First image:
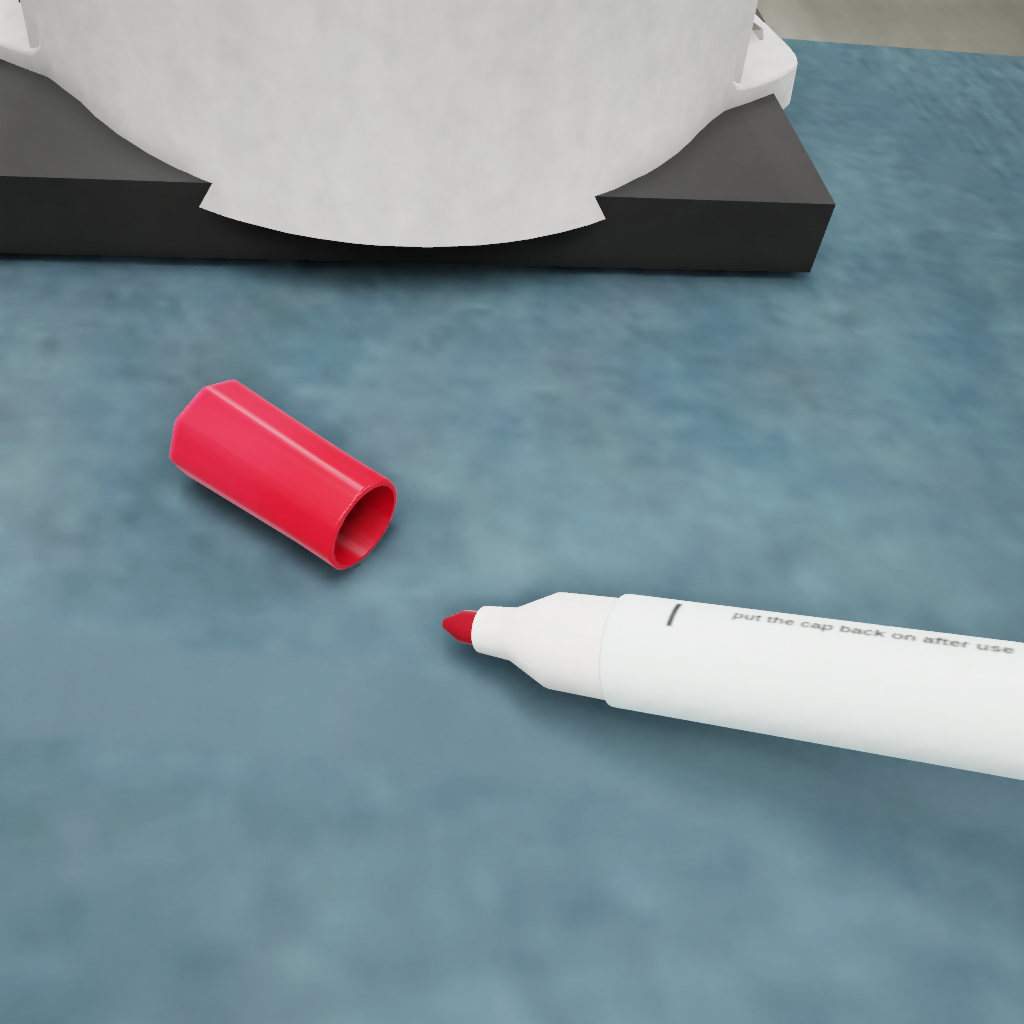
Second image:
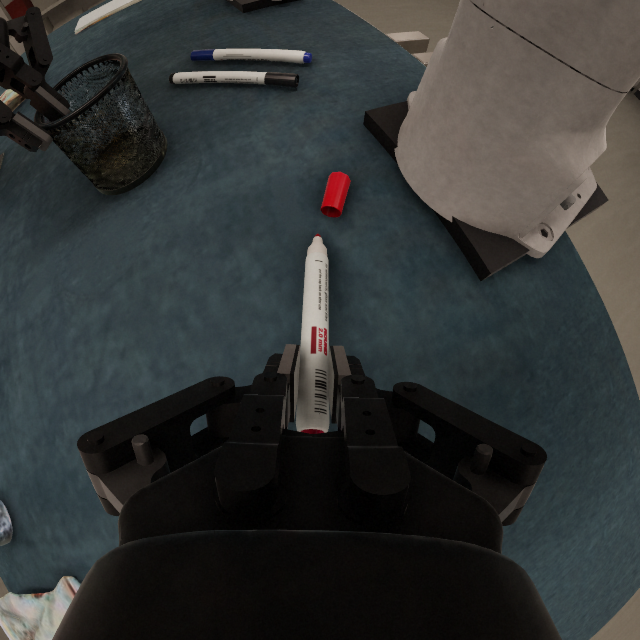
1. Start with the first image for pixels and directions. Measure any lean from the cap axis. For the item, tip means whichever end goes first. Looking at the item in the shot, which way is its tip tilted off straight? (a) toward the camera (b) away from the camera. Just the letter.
b
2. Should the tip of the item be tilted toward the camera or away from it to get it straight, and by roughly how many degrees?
Toward the camera, 13°
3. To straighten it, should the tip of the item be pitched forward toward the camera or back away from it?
The tip should be pitched forward toward the camera.
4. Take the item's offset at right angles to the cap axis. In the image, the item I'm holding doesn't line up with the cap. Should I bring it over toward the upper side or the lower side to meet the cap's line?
upper
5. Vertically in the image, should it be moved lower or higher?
Higher
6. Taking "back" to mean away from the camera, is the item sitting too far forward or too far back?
too far forward
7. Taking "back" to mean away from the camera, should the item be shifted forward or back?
back
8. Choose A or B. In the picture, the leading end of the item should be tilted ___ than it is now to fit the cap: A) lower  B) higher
B
